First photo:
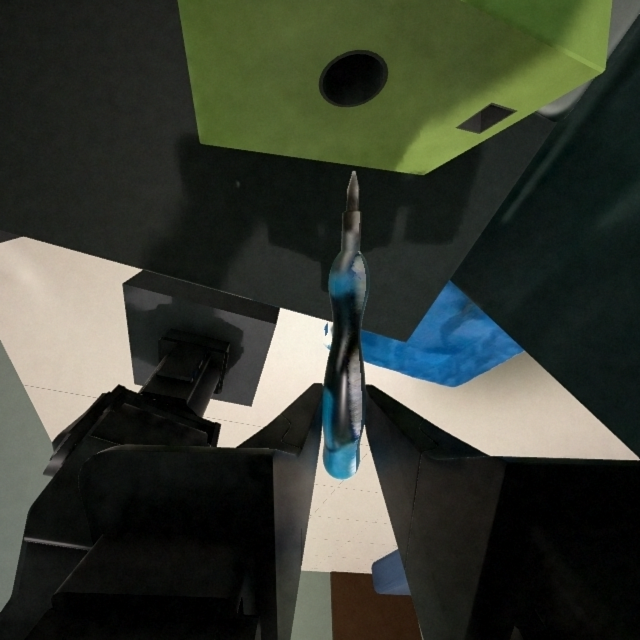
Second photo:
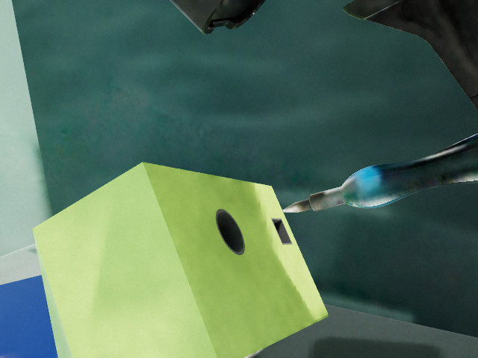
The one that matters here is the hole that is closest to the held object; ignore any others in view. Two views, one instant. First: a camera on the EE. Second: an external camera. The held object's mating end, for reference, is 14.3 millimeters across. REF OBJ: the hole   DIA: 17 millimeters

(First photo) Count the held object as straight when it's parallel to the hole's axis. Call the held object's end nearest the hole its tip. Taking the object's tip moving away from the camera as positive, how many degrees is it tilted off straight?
-10°
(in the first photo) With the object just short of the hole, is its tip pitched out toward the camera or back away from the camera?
Out toward the camera
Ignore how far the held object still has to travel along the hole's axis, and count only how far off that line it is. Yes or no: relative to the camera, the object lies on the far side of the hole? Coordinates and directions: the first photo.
Yes
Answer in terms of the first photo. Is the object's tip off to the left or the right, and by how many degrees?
The right, 5°
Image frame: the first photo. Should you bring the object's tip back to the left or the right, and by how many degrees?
The left, 5°
